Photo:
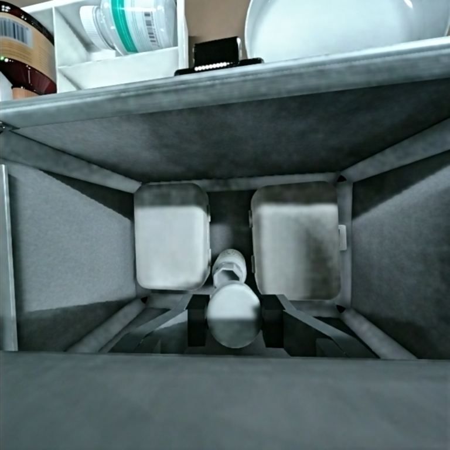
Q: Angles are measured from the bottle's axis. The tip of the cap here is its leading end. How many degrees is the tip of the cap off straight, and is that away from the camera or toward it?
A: 16°, away from the camera
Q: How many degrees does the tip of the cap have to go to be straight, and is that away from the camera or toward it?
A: 16°, toward the camera
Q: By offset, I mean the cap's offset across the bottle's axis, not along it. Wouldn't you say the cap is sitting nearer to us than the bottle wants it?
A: No
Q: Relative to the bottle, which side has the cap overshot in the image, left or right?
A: Right
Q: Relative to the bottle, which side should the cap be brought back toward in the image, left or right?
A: Left
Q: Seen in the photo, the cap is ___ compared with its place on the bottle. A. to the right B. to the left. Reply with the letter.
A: A
